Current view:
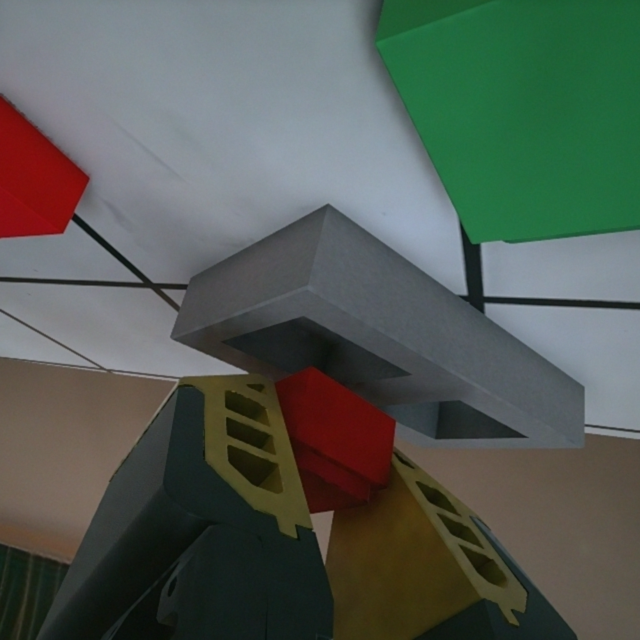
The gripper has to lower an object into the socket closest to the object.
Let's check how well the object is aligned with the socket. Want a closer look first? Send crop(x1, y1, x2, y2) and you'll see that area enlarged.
crop(160, 220, 520, 580)
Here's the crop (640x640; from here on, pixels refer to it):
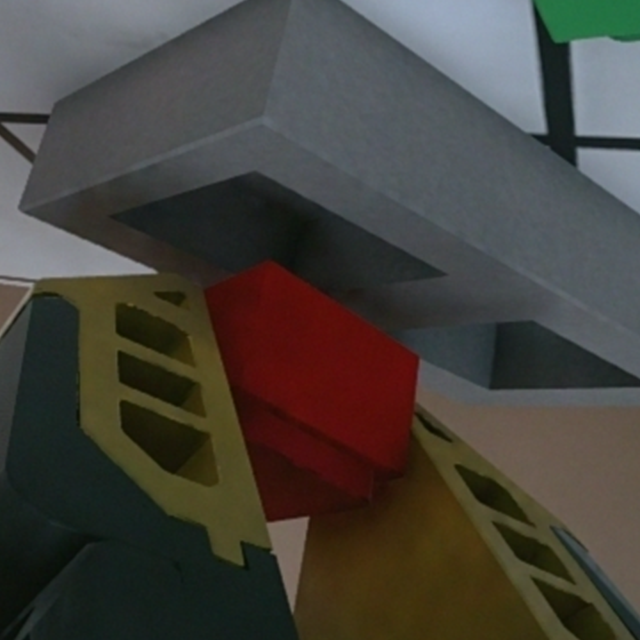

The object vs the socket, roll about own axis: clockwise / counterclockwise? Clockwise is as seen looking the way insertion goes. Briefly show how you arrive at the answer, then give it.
Across its leading end, its midline runs from (202, 289) to (349, 377)
Matched to the socket, that would run from (204, 288) to (348, 377)
So it's rolled about 2° counterclockwise
Answer: counterclockwise

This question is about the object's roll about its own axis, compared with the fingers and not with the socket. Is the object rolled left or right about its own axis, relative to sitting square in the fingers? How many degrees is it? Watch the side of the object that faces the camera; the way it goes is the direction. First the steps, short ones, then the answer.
Across its leading end, its midline runs from (202, 289) to (349, 377)
Square in the fingers, that would run from (194, 293) to (358, 374)
So it's rolled about 8° right
Answer: right, 8 degrees

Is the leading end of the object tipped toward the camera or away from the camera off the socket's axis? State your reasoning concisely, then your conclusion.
If it were straight, the object would be seen about 76° from end-on
It's seen about 63° from end-on
Its rear end leans 76 - 63 = 13° toward the camera, so its leading end points away from the camera
Answer: away

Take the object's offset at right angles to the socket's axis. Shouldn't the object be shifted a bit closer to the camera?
Yes

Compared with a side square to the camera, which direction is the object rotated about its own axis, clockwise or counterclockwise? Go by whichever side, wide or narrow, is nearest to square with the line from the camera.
clockwise

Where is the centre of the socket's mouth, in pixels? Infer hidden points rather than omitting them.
(273, 245)

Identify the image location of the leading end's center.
(279, 335)

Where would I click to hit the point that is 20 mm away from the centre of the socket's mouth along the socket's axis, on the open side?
(243, 378)

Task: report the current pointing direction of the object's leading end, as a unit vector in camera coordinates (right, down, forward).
[0.19, -0.78, 0.59]

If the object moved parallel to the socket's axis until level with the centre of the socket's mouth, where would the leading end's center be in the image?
(291, 280)

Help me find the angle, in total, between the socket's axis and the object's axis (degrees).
13 degrees
